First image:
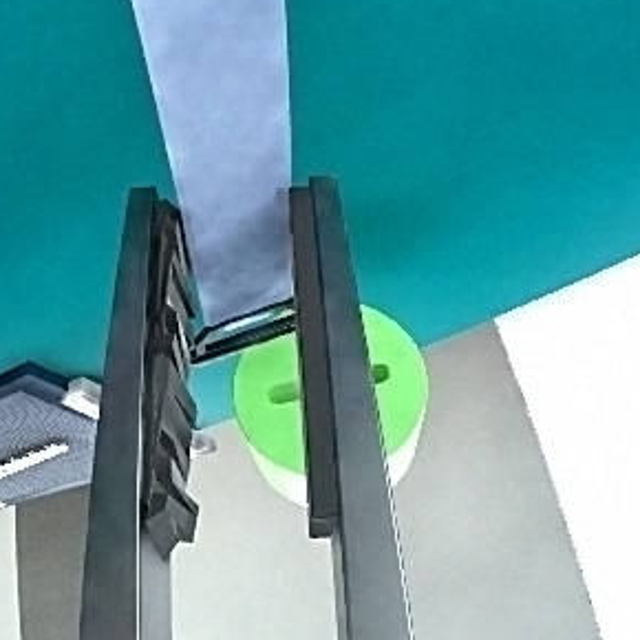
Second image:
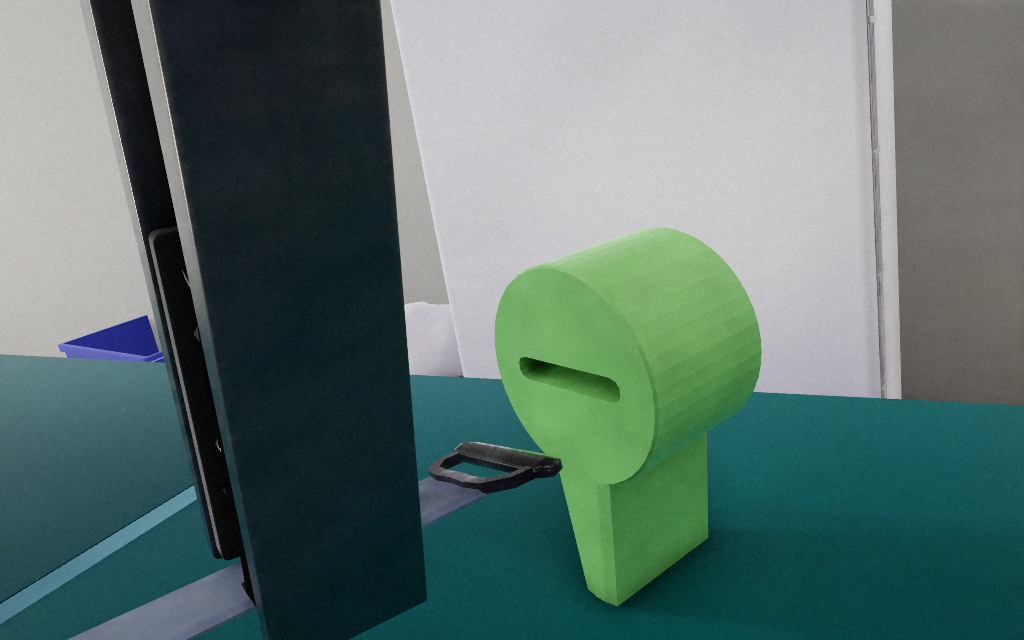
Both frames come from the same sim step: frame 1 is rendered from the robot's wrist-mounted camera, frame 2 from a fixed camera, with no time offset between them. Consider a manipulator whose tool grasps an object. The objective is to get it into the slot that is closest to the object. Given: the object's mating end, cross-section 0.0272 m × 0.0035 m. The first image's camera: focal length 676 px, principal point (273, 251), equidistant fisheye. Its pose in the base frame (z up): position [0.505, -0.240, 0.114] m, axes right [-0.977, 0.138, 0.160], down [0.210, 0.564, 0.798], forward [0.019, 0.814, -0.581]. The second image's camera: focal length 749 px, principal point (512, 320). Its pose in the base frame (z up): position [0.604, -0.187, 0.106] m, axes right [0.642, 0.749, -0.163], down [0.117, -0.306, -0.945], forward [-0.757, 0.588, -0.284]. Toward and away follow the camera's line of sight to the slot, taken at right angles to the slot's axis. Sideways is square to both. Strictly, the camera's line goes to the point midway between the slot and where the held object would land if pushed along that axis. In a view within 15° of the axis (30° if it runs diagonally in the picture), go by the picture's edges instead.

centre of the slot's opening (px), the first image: (329, 384)
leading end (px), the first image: (253, 343)
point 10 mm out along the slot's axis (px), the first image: (327, 365)
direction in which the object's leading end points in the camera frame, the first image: [0.08, 0.56, 0.82]
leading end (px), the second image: (515, 453)
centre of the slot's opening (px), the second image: (566, 378)
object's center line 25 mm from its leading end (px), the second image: (378, 519)
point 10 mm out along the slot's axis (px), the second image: (527, 396)
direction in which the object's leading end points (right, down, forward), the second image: [0.79, -0.28, 0.55]
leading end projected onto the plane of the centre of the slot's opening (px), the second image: (619, 397)
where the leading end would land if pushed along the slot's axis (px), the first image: (268, 392)

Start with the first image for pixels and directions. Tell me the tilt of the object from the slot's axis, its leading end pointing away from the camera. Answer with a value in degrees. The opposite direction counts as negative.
1

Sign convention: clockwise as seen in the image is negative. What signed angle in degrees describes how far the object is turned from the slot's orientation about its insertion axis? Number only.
10

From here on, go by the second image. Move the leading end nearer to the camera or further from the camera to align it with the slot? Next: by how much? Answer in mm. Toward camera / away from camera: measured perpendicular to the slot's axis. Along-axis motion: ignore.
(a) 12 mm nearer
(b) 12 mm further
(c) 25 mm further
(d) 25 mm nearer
b

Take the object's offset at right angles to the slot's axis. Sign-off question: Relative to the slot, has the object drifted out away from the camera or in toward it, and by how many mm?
In toward the camera, 12 mm
